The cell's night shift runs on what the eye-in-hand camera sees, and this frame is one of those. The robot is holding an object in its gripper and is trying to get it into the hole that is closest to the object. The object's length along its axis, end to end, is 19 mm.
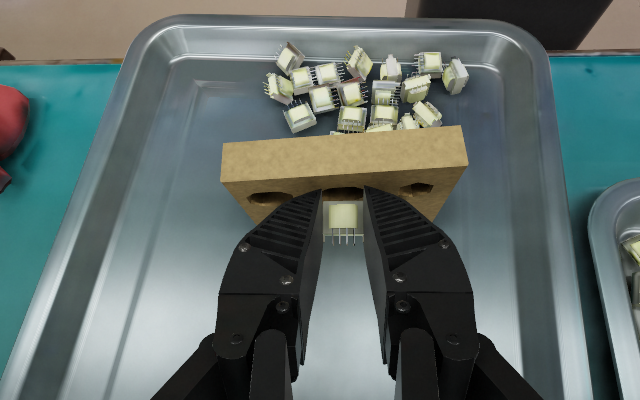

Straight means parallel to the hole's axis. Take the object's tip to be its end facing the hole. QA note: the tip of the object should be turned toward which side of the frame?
Left
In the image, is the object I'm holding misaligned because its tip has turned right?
Yes
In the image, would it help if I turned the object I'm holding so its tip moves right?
No
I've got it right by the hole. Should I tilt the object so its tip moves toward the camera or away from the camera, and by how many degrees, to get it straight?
Tip away from the camera, 10°
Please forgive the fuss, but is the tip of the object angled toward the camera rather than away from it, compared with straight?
Yes
